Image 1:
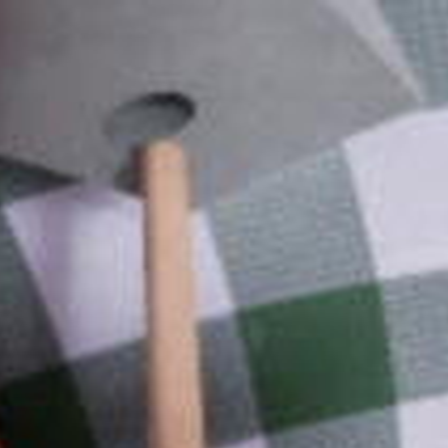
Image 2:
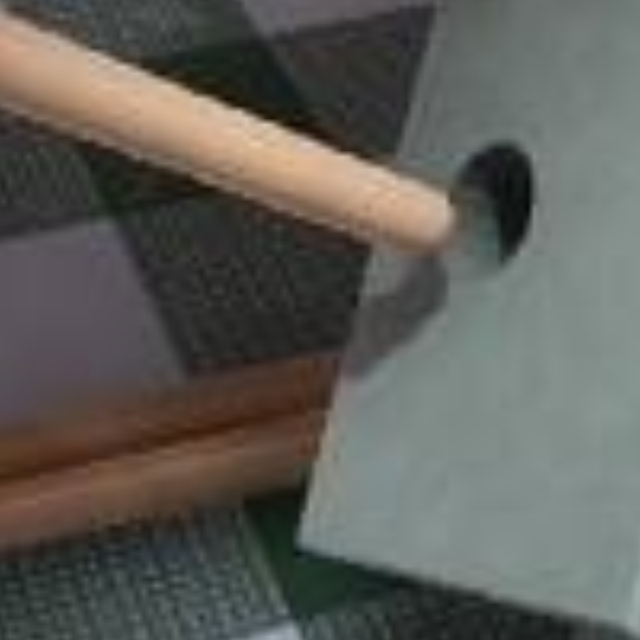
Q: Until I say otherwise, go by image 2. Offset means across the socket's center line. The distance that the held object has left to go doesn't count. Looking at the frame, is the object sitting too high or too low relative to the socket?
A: Too low
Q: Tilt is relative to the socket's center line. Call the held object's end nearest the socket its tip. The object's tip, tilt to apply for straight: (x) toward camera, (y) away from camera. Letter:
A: y
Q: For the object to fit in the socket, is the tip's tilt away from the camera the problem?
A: No
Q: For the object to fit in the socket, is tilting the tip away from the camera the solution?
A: Yes
